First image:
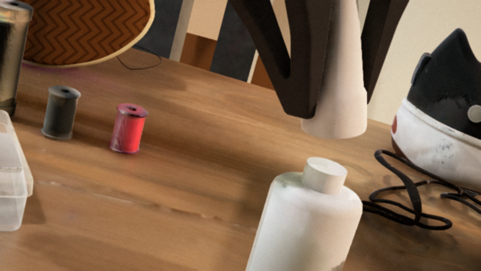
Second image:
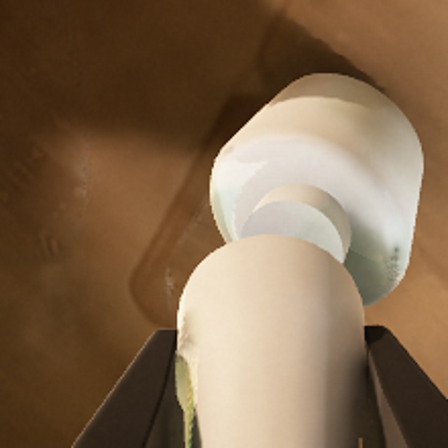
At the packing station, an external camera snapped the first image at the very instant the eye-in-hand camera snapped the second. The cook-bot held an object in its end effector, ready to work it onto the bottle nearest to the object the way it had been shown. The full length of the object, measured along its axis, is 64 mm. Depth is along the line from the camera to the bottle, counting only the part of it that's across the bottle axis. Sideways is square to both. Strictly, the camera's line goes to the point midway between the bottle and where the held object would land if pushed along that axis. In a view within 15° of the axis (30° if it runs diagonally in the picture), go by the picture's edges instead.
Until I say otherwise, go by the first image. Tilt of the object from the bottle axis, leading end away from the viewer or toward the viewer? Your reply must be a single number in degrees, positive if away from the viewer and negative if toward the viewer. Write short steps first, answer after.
If it were straight, the object would be seen about 74° from end-on
It's seen about 71° from end-on
Its tail end leans 74 - 71 = 3° toward the viewer, so its leading end points away from the viewer
Final answer: 3
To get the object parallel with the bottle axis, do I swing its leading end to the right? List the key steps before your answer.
Leading end at (333, 127)
30 mm back along its center line: (336, 47)
If it were straight, that would be at (359, 50)
The difference has a component of 21.8 px to the left
At about 2.83 px/mm, that's 21.8 / 2.83 = 7.7 mm
Its tail end leans asin(7.7 / 30) = 15° that way, so its leading end points to the right
Final answer: No
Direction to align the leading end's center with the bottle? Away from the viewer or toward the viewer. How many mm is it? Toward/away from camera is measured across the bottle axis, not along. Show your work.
The first image: leading end at (333, 127), bottle at (327, 166)
The second image: leading end at (271, 311), bottle at (290, 250)
Let g be the gap along the axis, d the offset away from the first image's camera, and s the offset to the right in the first image
s ≈ -2.2 mm
In the first image it looks 14.1 mm out along the axis: 0.94 g + 0.33 d = 14.1
In the second image it looks 8.3 mm out along the axis: 0.44 g + 0.85 d - 0.29 s = 8.3
Solving: g = 14.5 mm, d = 1.5 mm
Final answer: Toward, 1.5 mm
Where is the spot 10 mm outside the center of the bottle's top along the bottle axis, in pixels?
(335, 141)
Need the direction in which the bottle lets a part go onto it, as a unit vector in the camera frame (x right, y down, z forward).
[-0.26, 0.91, 0.33]
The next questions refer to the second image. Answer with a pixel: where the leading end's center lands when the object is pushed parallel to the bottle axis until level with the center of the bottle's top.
(293, 267)
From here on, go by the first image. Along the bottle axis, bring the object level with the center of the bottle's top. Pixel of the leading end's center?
(321, 162)
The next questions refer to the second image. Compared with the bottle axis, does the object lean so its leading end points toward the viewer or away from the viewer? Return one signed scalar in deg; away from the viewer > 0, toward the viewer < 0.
-2
